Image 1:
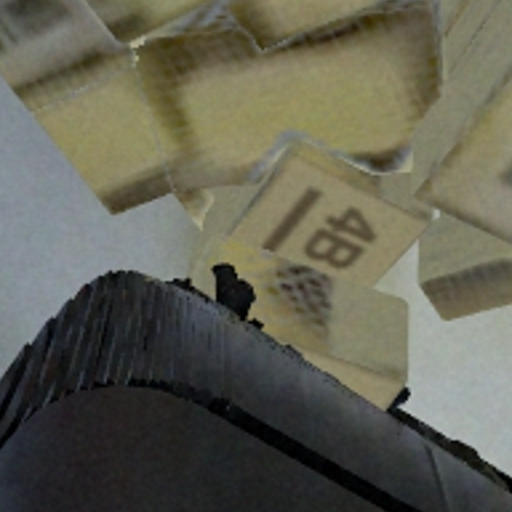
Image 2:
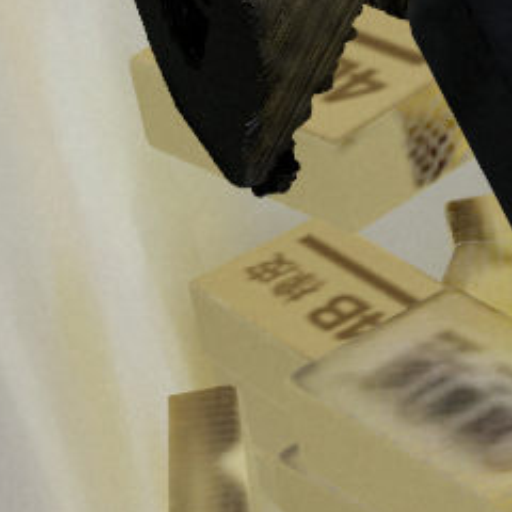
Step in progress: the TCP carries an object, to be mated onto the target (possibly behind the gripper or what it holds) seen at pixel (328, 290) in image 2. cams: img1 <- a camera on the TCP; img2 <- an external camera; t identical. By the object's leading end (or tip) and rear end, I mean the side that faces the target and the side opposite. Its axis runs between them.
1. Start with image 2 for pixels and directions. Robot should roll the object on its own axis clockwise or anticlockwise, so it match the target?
clockwise
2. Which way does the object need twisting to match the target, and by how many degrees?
Clockwise, 7°
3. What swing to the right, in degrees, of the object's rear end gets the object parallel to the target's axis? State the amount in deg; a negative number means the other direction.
0
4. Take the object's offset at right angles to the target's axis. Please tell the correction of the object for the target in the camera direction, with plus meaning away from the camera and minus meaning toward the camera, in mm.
-2.9 mm
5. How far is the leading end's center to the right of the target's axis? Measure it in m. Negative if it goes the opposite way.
0.0023
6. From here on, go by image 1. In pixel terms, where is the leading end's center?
(254,360)
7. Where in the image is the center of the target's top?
(301,264)
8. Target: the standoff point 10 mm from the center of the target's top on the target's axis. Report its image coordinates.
(293,327)
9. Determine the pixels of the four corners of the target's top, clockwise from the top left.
(291,150), (438,223), (309,360), (177,301)
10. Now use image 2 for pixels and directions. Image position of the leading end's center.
(322,144)
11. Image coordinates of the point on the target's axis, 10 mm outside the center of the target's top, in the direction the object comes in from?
(312,209)
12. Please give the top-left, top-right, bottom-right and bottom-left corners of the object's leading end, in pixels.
(144,148), (292,57), (507,141), (354,240)
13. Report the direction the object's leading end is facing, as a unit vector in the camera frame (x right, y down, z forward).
[0.23, 0.85, 0.48]
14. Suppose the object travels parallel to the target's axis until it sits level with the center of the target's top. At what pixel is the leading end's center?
(347,272)
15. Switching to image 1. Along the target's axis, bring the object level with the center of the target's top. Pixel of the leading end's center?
(269,259)
